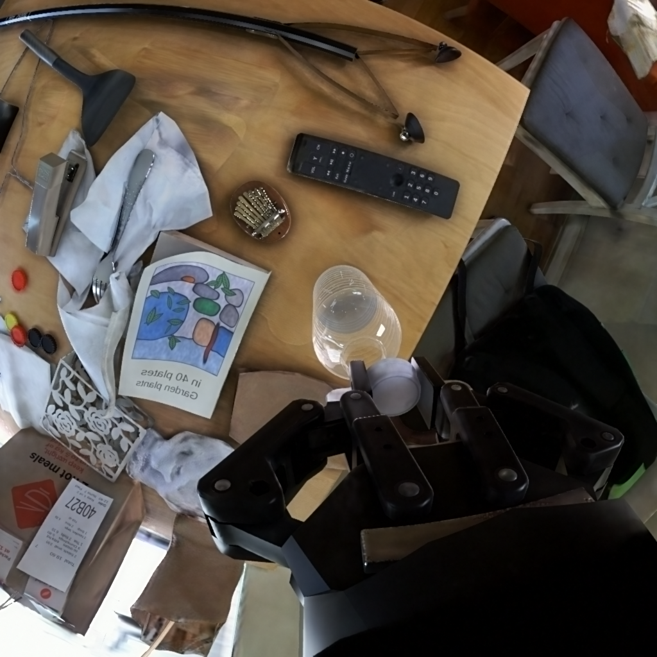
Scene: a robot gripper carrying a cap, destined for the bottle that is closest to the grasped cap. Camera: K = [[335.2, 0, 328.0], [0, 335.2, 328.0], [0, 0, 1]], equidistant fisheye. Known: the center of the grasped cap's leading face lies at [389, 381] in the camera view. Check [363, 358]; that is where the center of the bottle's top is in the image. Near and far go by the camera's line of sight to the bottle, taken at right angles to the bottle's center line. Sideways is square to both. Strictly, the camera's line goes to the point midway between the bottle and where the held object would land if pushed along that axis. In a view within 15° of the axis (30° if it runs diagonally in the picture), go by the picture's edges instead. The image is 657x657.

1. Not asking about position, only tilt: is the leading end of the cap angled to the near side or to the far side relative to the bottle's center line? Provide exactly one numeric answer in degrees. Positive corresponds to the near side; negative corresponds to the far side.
7.9

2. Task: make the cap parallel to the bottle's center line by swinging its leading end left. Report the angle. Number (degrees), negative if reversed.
3.8

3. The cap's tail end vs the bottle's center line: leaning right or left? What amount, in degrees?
3.8° left
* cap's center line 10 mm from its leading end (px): [393, 393]
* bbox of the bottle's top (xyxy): [340, 336, 386, 378]
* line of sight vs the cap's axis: 38.0°
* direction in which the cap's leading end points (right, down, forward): [-0.02, -0.46, 0.89]
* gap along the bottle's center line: 36 mm
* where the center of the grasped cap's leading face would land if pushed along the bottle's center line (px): [377, 353]
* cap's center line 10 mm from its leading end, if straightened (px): [393, 391]
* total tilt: 8.7°
